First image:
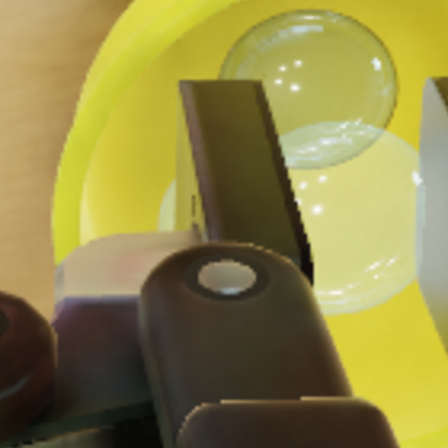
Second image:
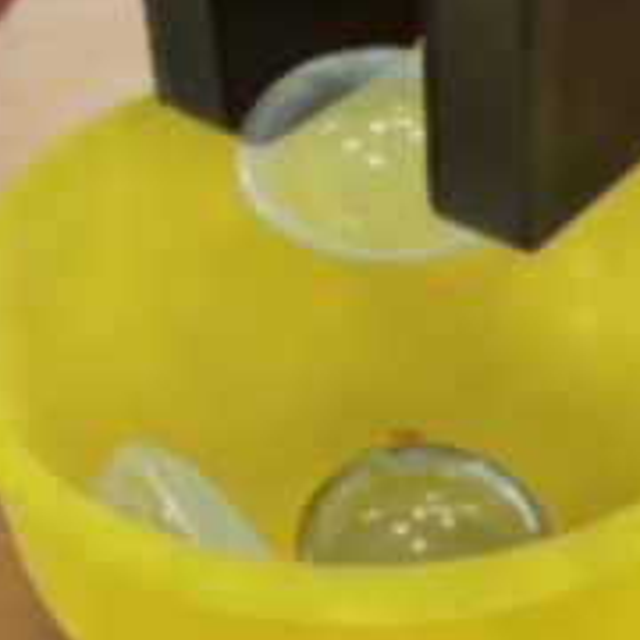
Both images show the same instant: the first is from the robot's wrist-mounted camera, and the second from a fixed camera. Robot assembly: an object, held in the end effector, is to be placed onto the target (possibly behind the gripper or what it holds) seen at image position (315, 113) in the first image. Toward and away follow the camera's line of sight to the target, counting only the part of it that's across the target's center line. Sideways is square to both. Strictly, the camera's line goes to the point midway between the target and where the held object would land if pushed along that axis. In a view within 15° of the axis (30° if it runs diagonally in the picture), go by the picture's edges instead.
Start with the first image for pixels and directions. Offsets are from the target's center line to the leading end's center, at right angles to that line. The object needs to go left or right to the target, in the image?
Right
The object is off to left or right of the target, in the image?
Left
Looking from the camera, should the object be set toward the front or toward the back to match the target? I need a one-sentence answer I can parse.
It should be set toward the back.
